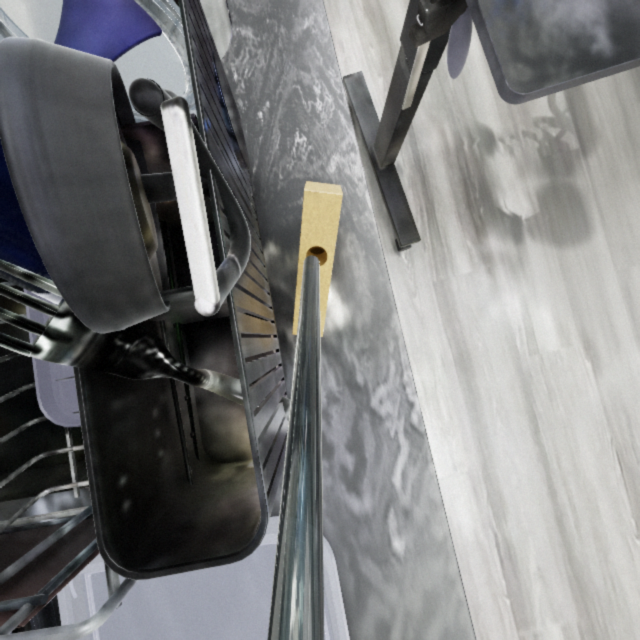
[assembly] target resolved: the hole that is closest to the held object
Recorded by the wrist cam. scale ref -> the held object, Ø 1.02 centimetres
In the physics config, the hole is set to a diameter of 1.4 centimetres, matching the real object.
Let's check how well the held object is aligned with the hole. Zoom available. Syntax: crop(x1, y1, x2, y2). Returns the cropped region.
crop(250, 210, 350, 310)
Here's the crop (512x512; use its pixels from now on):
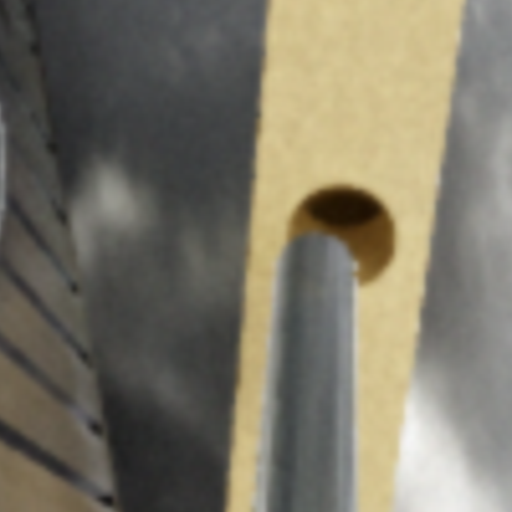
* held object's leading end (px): [315, 271]
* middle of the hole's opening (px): [341, 238]
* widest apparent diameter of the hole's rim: 110 px
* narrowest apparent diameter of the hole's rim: 105 px
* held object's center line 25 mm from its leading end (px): [312, 353]
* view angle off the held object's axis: 22°
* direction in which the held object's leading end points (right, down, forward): [-0.01, -0.53, 0.85]
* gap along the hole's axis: 3.0 mm
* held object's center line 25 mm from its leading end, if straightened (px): [309, 351]
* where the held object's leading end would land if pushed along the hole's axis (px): [316, 262]

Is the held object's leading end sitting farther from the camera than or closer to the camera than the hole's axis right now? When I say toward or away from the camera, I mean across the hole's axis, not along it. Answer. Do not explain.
farther
